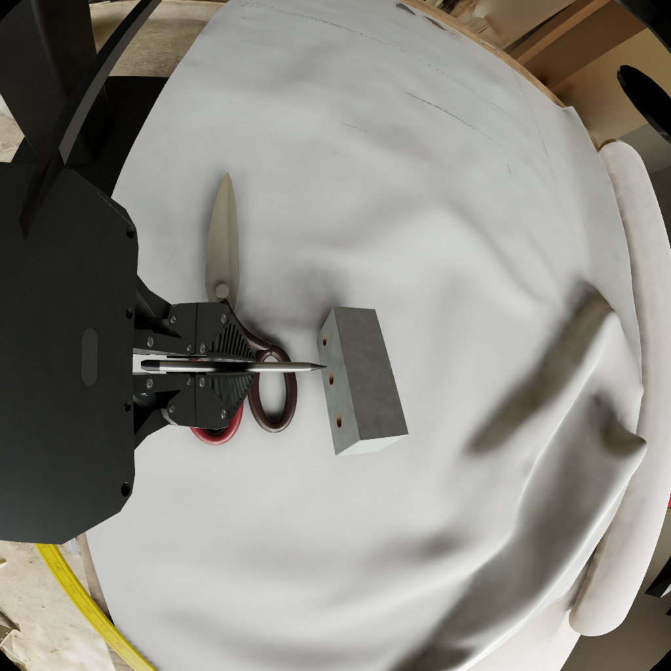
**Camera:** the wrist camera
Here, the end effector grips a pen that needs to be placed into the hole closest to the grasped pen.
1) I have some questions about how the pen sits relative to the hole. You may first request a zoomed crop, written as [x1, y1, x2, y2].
[270, 320, 370, 420]
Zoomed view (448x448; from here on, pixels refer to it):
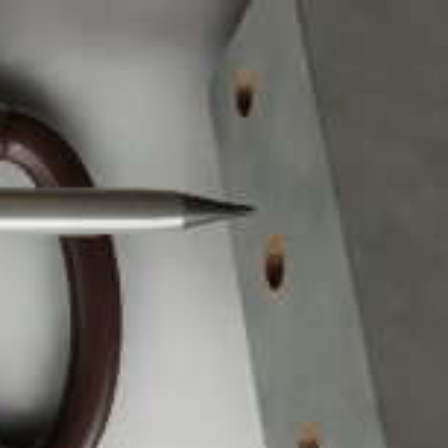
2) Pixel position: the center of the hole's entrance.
(274, 263)
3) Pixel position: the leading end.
(254, 210)
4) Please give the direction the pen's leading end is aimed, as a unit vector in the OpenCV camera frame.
[0.90, 0.03, 0.44]
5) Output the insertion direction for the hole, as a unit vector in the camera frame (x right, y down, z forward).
[0.93, 0.03, 0.36]
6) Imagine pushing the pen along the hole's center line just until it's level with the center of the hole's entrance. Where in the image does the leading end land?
(264, 210)
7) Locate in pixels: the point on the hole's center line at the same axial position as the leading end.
(263, 263)
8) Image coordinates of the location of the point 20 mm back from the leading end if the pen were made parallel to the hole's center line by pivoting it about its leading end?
(138, 210)
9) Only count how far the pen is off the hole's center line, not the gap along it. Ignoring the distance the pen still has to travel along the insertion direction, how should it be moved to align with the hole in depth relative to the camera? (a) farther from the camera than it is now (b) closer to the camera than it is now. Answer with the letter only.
b
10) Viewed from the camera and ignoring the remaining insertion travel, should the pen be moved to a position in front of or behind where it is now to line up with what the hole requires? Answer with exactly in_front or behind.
in_front
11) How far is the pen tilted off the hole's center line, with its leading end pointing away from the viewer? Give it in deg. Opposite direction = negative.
+5
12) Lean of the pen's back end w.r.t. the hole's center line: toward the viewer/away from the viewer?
Toward
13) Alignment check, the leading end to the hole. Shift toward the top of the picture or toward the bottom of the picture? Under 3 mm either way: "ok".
Down
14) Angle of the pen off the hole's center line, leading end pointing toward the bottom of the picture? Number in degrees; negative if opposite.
-1
